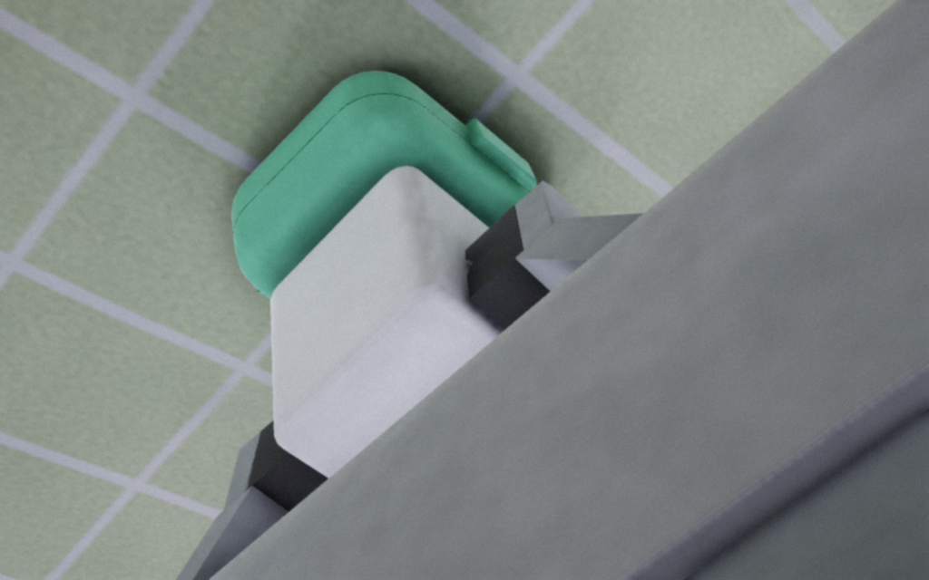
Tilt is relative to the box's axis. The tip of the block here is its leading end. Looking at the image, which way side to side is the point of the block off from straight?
Right
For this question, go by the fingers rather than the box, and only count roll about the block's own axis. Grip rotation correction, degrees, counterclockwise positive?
-2°
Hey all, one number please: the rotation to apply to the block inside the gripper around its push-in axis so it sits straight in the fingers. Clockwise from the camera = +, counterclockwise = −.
2°
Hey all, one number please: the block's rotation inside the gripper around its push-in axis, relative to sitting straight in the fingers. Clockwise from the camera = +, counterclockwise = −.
-2°
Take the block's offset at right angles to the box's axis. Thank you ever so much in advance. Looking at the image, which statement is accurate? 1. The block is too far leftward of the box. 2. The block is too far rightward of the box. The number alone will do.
1
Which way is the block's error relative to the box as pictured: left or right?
Left
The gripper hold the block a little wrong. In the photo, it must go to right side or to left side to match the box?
Right side
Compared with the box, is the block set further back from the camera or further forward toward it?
Further forward
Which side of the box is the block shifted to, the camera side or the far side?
The camera side, 2.7 mm.
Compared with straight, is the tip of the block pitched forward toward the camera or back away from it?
The tip is pitched back away from the camera.
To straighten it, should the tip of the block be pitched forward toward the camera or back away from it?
The tip should be pitched forward toward the camera.
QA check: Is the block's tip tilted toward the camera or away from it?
The tip is tilted 7° away from the camera.
